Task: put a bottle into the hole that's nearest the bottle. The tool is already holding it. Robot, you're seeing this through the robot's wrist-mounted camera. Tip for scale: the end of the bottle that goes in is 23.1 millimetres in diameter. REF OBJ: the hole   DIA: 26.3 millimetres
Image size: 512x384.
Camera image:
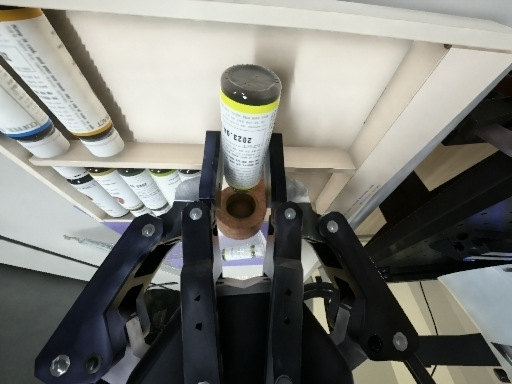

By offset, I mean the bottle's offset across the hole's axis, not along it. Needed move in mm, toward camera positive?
-3.8 mm

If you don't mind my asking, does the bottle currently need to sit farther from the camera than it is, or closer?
farther

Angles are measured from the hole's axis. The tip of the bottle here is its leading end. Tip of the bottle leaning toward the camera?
No
